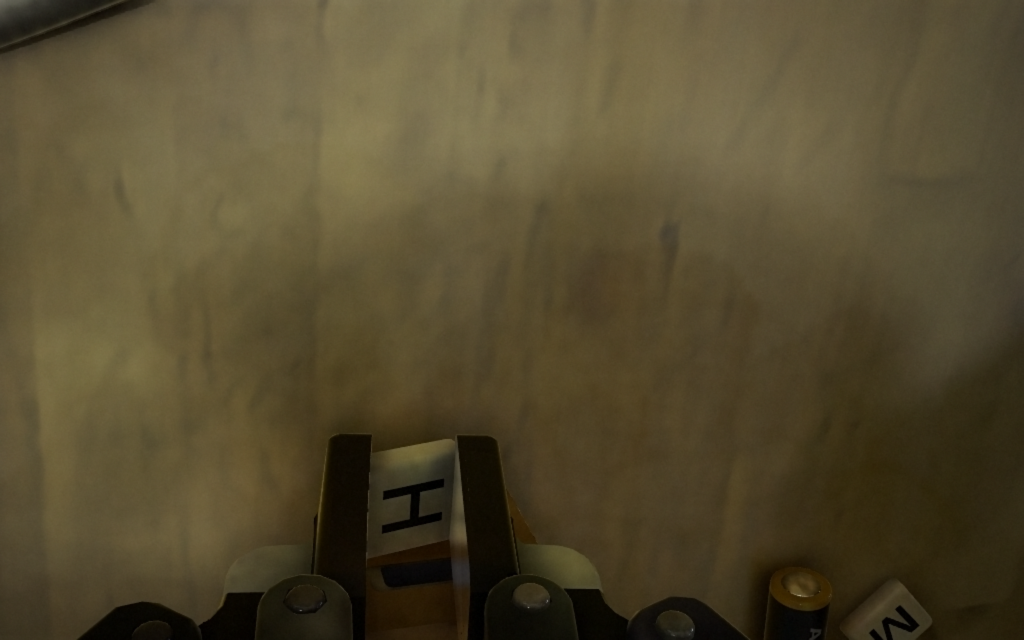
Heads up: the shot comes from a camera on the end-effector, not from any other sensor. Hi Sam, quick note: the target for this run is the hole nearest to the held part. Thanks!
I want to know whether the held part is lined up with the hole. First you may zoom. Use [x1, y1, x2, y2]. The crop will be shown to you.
[250, 300, 590, 640]
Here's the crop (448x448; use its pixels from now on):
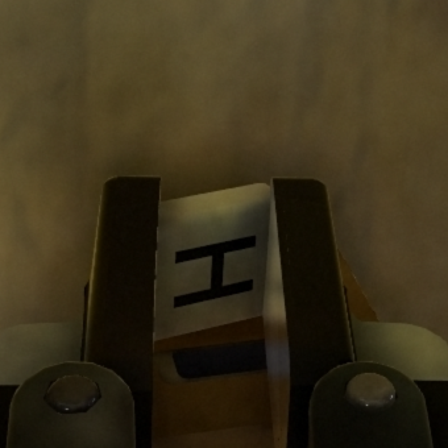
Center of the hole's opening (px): (249, 357)
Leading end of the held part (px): (204, 321)
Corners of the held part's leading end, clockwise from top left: (131, 326), (261, 296), (275, 316), (142, 347)
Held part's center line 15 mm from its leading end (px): (208, 228)
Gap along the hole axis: 5.5 mm
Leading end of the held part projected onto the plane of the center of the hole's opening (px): (202, 355)

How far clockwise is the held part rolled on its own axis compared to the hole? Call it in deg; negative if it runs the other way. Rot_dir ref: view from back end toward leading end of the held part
-10

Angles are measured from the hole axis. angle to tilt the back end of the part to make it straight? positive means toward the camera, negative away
-4°

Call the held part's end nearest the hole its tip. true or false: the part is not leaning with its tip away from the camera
false

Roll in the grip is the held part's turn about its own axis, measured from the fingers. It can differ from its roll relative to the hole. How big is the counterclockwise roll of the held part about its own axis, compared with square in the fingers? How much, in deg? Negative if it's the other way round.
21
